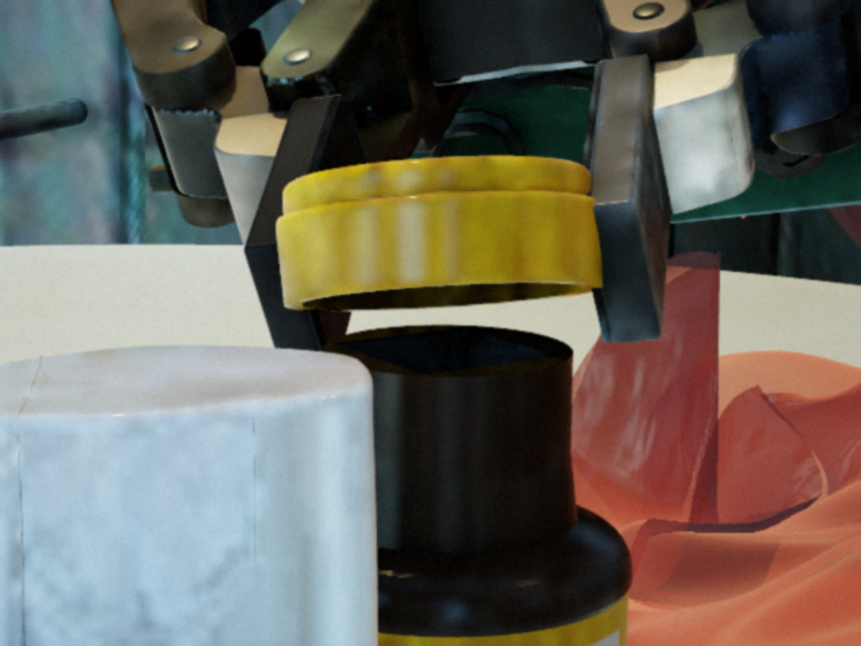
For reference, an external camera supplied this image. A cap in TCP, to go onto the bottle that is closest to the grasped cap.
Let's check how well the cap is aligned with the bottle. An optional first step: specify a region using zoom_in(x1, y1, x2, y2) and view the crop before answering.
zoom_in(260, 20, 680, 440)
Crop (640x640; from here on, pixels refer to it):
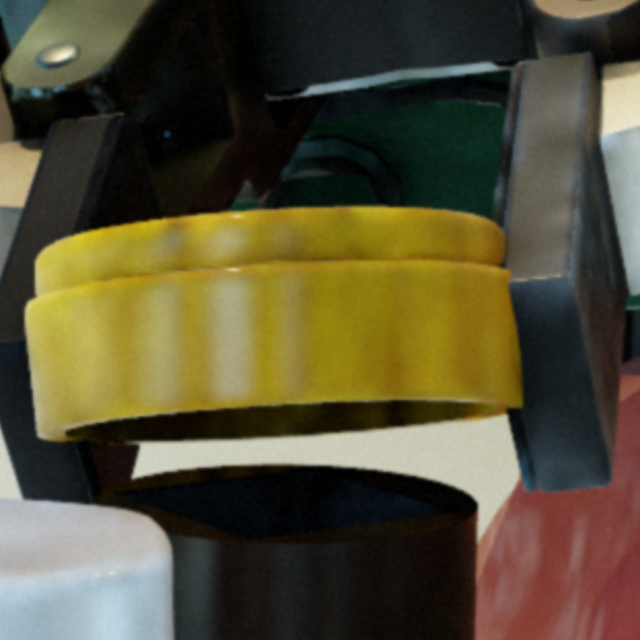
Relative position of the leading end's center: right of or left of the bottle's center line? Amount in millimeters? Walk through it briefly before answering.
Leading end at (280, 422), bottle at (286, 500)
Gap along the axis ≈ 6.5 mm
Pushed straight on, it lands at (279, 500)
Its miss has a component of 6.8 px left
Scale that way ≈ 12.15 px/mm
Offset = 6.8 / 12.15 = 0.6 mm
So: left, 0.6 mm
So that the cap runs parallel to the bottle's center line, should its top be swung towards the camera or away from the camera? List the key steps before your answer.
If it were straight, the cap would be seen about 79° from end-on
It's seen about 94° from end-on
Its top leans 94 - 79 = 15° away from the camera, so its leading end points towards the camera
So: towards
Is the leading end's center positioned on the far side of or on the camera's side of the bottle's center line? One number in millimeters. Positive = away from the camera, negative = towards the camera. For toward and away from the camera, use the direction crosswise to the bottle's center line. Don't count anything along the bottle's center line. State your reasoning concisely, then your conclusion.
Leading end at (280, 422), bottle at (286, 500)
Gap along the axis ≈ 6.5 mm
Pushed straight on, it lands at (279, 500)
Its miss has a component of 0.5 px away from the camera
Scale that way ≈ 2.56 px/mm
Offset = 0.5 / 2.56 = 0.2 mm
So: 0.2
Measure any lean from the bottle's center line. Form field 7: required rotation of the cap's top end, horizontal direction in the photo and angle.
Right, 4°
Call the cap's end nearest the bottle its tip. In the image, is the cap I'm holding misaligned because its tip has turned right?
Yes
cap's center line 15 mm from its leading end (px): (269, 240)
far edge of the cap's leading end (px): (284, 438)
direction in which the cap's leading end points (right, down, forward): [0.06, 1.00, -0.06]
